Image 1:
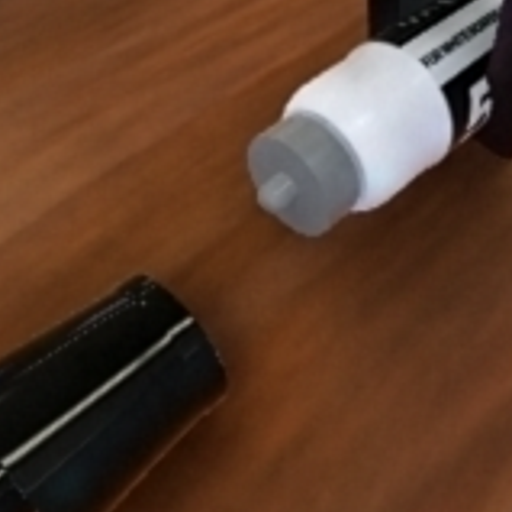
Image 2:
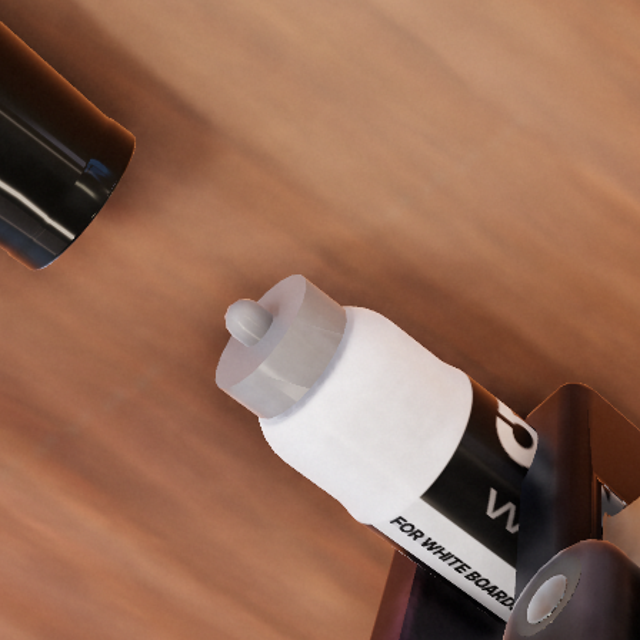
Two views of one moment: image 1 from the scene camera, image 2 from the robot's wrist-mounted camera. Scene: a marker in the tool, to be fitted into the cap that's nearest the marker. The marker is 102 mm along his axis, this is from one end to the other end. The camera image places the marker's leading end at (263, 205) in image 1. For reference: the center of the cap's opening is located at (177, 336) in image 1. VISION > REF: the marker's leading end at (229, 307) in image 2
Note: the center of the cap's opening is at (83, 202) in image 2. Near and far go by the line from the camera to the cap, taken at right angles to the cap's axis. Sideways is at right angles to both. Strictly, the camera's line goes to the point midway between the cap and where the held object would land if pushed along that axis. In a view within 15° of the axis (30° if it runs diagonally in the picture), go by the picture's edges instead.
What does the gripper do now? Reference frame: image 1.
Tilt the marker's tail end 3 deg away from the camera, pivoting on its leading end. Move the marker 6 mm down in the image and 4 mm away from the camera. Then slide it straight in.
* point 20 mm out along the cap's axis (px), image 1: (308, 235)
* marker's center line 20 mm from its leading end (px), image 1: (380, 117)
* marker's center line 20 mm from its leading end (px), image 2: (387, 426)
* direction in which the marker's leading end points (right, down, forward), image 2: [-0.73, -0.62, -0.28]
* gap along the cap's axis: 15 mm
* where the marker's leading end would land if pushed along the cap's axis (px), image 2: (96, 211)
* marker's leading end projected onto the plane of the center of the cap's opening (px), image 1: (153, 284)
